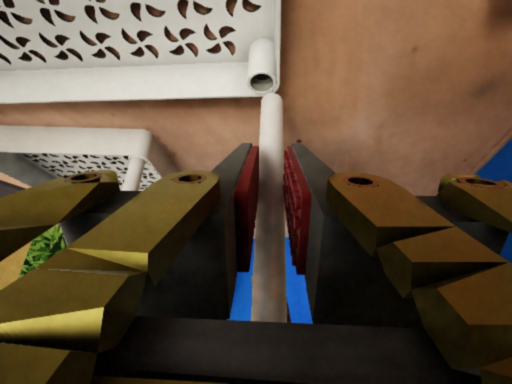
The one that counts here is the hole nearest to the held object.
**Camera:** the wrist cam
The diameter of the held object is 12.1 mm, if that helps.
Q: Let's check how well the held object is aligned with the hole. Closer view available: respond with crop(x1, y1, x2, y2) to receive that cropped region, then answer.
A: crop(210, 50, 330, 170)
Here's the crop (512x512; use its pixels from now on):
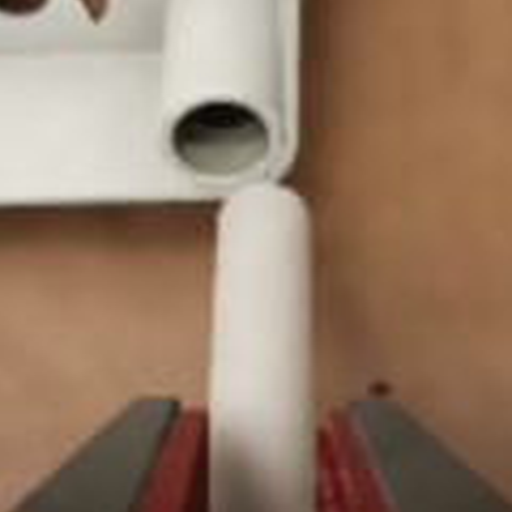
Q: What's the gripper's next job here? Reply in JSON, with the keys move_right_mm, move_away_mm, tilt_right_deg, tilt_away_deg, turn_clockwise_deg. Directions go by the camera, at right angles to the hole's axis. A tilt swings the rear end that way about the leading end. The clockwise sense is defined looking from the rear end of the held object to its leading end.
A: {"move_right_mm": -5.8, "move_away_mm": -9.7, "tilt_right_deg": 0, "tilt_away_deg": 9, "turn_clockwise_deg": 0}
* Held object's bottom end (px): (263, 221)
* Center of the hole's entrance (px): (221, 143)
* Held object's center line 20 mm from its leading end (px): (262, 327)
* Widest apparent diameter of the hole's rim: 97 px
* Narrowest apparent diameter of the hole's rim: 76 px
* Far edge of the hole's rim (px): (221, 180)
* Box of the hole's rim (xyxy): [173, 103, 269, 179]
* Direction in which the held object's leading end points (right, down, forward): [0.04, -0.85, 0.52]
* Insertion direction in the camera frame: [0.03, -0.92, 0.38]
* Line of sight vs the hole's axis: 44°
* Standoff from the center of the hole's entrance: 3.7 mm
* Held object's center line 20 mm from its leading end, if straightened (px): (262, 344)
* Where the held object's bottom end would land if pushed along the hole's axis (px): (263, 199)
